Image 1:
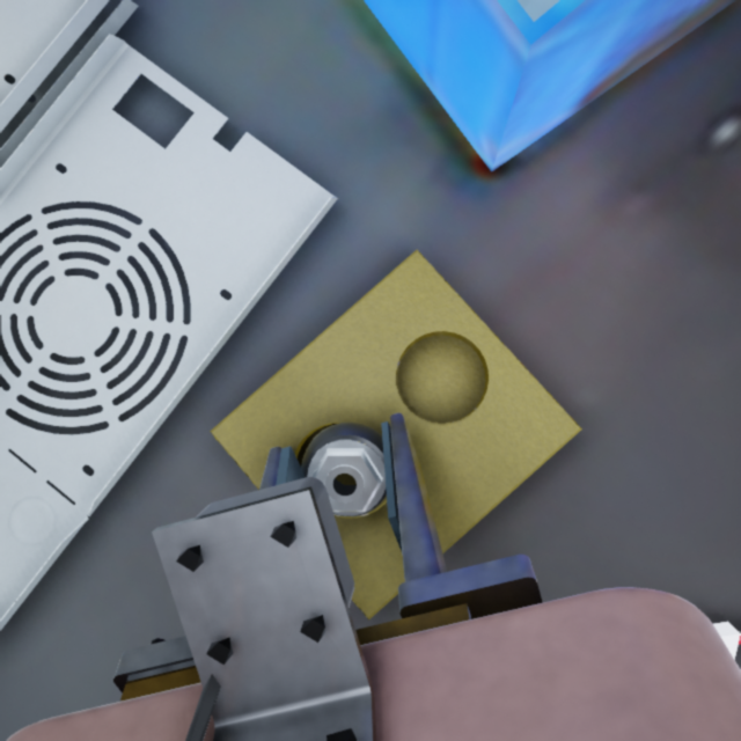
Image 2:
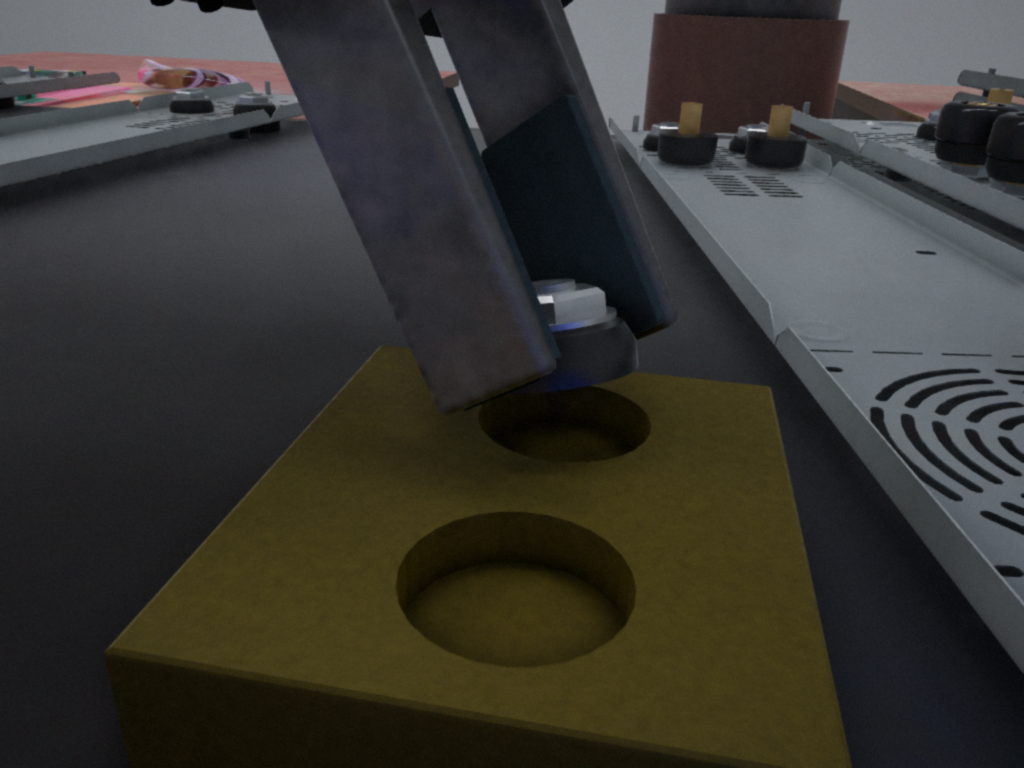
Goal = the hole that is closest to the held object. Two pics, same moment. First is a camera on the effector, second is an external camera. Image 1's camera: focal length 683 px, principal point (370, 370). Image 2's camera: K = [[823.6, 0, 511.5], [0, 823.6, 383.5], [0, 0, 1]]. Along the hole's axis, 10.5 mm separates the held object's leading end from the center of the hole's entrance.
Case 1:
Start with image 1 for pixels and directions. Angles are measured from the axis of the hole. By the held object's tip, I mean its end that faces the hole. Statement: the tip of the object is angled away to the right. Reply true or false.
true

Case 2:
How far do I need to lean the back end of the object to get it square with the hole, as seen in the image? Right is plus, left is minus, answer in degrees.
2°

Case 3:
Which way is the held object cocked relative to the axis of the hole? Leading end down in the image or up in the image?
Up

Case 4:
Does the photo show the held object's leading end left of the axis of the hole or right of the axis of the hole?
Right

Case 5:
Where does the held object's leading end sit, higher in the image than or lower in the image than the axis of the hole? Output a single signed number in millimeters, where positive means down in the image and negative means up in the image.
-1

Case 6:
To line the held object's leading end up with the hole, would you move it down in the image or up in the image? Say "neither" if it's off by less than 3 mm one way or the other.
neither

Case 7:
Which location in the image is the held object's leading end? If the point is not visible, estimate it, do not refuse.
(350, 468)

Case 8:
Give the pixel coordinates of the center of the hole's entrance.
(337, 469)

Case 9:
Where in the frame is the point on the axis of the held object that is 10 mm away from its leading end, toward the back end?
(346, 478)

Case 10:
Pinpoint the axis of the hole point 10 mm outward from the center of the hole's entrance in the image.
(334, 471)

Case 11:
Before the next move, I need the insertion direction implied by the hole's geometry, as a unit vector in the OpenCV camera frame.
[0.05, 0.09, 0.99]

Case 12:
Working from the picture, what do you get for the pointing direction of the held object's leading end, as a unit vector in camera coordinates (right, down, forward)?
[0.08, -0.18, 0.98]

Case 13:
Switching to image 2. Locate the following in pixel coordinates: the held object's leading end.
(549, 372)

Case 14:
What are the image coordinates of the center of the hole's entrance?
(564, 418)

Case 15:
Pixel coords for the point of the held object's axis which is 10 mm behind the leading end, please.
(543, 313)

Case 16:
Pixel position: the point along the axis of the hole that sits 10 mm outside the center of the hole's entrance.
(567, 367)

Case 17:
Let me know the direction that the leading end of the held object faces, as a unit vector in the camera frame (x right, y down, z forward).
[0.11, 0.97, 0.20]

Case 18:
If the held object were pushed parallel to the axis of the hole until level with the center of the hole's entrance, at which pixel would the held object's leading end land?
(546, 427)

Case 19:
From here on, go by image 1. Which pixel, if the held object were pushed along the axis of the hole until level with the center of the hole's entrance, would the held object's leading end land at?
(352, 466)
